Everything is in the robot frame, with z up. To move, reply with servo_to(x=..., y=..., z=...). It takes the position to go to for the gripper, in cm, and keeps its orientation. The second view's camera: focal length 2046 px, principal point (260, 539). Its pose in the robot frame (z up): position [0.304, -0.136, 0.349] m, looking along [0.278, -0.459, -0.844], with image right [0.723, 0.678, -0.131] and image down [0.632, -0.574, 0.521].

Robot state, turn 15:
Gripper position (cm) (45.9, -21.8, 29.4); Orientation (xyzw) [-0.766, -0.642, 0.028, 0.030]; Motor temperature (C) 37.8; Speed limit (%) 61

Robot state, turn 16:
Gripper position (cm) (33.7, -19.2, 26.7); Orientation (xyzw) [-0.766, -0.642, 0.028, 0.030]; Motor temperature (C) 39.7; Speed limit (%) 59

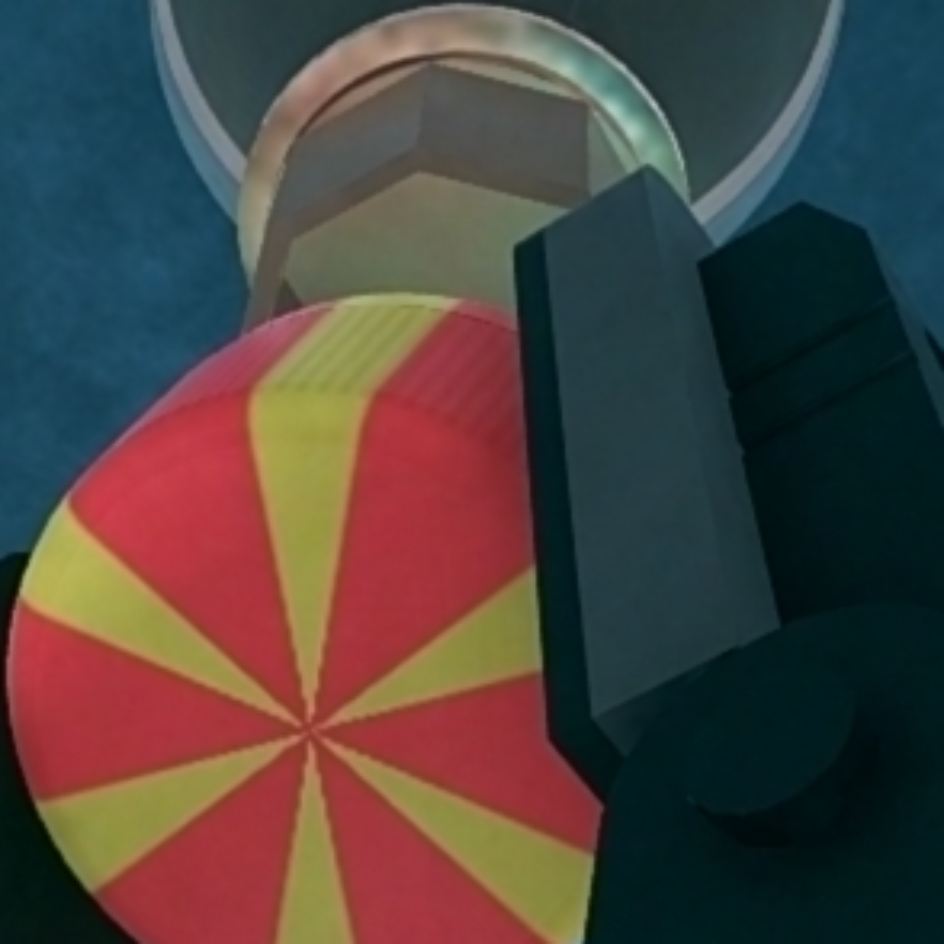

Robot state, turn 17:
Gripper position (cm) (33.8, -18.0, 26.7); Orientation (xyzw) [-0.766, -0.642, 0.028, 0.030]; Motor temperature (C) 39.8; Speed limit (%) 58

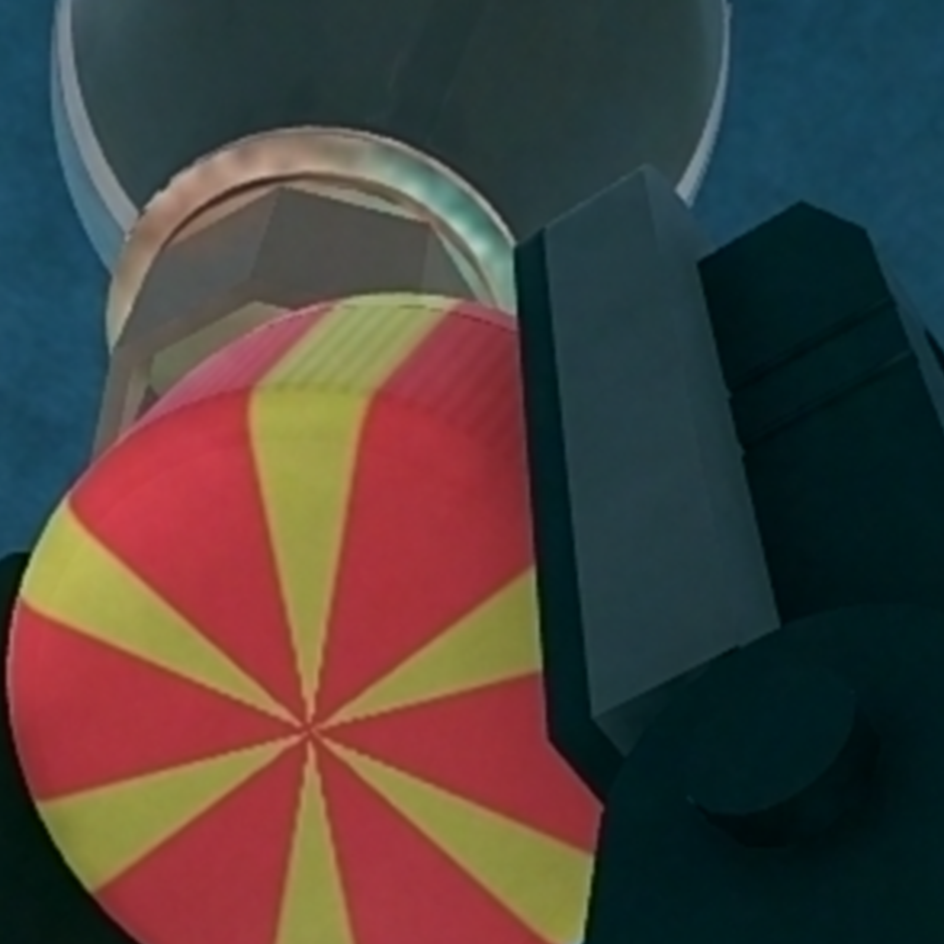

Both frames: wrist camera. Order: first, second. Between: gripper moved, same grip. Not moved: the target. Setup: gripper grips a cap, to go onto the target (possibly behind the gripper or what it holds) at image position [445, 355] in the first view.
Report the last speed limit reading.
58%
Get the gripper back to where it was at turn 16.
servo_to(x=33.7, y=-19.2, z=26.7)
